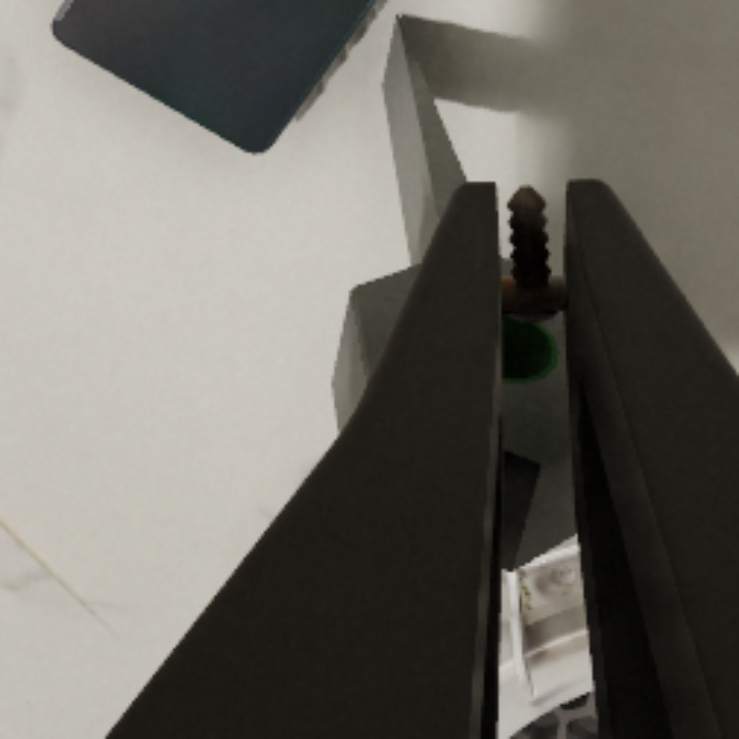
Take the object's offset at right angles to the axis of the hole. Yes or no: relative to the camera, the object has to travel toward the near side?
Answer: No

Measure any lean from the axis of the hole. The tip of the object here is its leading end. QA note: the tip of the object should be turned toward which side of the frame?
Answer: Left

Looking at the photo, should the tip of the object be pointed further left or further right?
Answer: It should be pointed further left.

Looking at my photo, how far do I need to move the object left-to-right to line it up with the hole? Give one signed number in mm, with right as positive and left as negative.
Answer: -1.9 mm

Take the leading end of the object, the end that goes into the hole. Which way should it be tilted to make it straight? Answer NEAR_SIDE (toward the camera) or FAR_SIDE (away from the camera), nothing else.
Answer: FAR_SIDE

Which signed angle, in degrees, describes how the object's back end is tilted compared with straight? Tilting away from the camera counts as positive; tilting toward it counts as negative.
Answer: +7°
